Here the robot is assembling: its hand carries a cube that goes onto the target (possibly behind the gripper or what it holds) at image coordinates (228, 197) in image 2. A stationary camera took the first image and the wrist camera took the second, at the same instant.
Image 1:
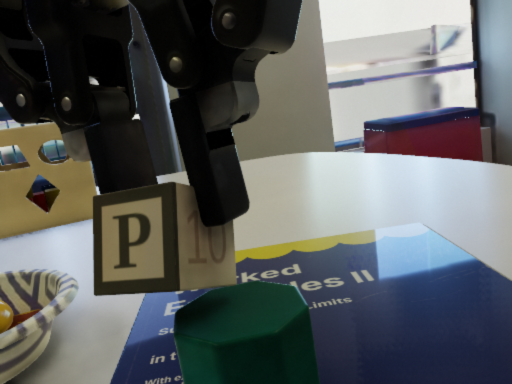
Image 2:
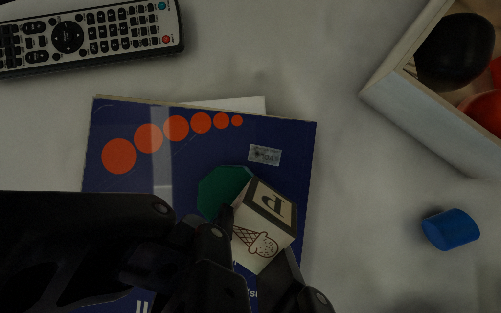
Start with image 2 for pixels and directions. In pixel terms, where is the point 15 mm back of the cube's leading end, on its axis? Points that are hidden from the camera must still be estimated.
(255, 223)

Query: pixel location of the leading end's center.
(259, 208)

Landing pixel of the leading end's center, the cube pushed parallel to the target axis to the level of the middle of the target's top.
(259, 205)

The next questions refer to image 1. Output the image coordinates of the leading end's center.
(168, 290)

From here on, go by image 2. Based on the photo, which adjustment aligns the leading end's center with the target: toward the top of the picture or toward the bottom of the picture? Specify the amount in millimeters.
4.8 mm up

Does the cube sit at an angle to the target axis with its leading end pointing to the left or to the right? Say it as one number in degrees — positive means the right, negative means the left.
8

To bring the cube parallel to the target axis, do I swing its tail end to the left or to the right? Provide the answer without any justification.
Right

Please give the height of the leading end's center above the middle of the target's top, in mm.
7.8

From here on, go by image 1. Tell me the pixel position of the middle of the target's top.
(239, 307)

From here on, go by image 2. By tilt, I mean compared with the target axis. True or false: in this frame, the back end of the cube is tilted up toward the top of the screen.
False

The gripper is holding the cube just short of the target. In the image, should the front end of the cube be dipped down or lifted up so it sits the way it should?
down

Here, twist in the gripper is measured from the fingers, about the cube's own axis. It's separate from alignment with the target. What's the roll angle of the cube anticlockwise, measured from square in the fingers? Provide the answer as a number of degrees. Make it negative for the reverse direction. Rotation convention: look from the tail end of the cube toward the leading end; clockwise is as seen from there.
0

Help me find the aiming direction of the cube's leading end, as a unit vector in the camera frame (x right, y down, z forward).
[0.18, -0.33, 0.93]

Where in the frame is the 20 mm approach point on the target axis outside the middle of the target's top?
(223, 203)

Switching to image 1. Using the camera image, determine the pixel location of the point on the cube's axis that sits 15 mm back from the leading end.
(167, 239)

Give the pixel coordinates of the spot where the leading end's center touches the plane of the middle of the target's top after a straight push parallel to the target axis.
(173, 314)

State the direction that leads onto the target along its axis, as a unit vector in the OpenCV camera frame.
[0.15, 0.97, 0.21]

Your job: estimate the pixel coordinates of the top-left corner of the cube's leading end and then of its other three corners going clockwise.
(92, 296), (162, 289), (237, 285), (176, 291)
